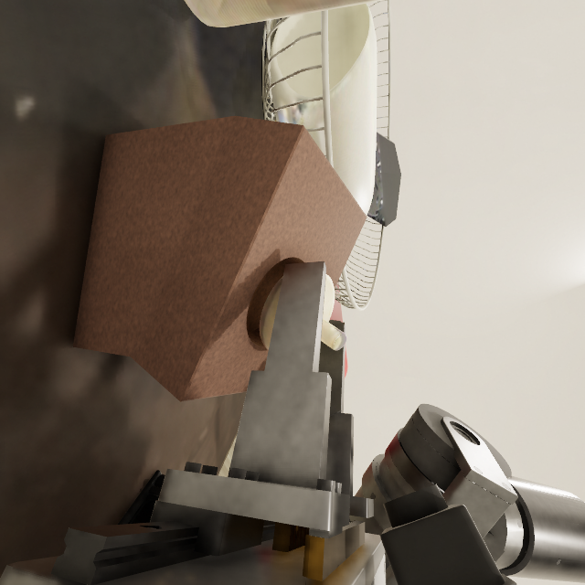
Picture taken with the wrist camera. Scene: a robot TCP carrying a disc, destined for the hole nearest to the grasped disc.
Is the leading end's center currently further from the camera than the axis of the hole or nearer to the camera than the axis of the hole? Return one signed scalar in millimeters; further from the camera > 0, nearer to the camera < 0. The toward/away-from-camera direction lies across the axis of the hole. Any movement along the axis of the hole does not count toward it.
6

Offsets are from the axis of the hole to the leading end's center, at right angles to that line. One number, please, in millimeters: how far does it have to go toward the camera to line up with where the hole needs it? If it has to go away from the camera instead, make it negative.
+6 mm
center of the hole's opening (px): (280, 302)
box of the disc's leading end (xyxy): [258, 265, 315, 349]
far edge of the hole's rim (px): (300, 312)
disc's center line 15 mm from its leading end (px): (316, 321)
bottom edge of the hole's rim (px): (258, 345)
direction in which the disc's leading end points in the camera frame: [-0.78, -0.35, 0.51]
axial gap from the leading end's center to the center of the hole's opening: 2 mm
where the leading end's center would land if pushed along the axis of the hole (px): (285, 306)
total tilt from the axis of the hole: 1°
